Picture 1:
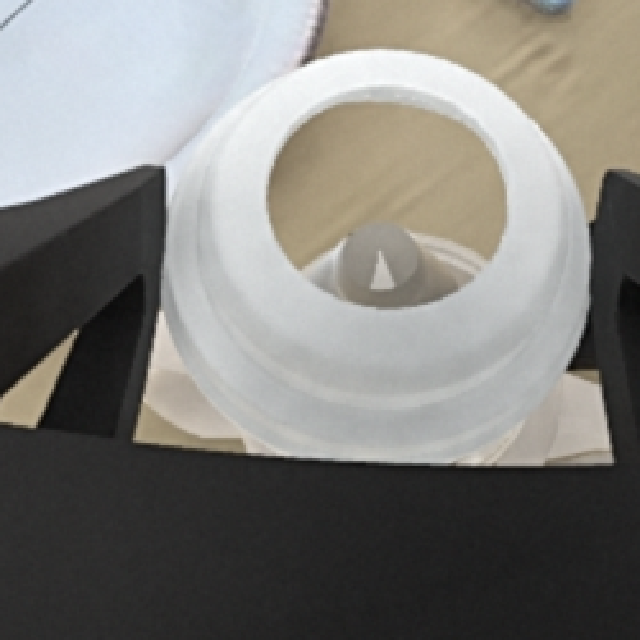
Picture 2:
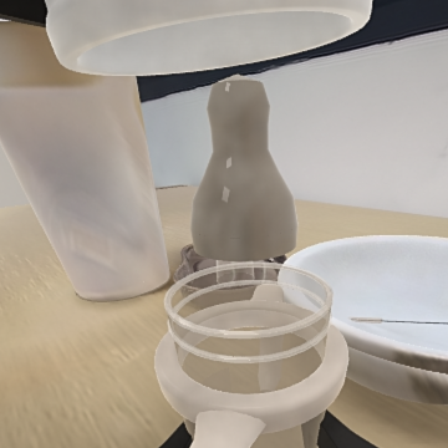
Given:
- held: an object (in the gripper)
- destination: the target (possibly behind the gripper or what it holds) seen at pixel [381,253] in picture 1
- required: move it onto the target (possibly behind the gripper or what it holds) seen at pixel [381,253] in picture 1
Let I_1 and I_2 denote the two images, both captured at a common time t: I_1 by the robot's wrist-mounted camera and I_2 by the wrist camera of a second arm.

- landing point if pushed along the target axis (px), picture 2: (217, 81)
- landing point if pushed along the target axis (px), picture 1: (375, 279)
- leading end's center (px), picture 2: (215, 52)
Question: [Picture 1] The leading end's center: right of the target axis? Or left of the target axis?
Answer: left
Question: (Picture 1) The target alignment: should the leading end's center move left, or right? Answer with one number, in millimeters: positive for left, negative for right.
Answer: -1
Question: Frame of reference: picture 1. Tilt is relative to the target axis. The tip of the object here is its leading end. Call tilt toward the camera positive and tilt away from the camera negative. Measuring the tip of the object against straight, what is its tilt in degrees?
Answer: -4°
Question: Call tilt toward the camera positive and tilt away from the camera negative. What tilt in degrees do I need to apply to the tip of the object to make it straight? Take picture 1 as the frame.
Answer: +4°
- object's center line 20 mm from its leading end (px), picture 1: (387, 206)
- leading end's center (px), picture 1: (375, 267)
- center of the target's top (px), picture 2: (237, 79)
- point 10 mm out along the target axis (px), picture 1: (380, 218)
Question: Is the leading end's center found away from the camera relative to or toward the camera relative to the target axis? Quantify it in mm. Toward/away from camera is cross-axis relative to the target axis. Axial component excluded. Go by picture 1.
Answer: toward, 4 mm
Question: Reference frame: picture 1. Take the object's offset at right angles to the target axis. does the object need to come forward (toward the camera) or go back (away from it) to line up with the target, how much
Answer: back, 4 mm
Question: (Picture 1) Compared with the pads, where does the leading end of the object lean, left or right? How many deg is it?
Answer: 0 deg
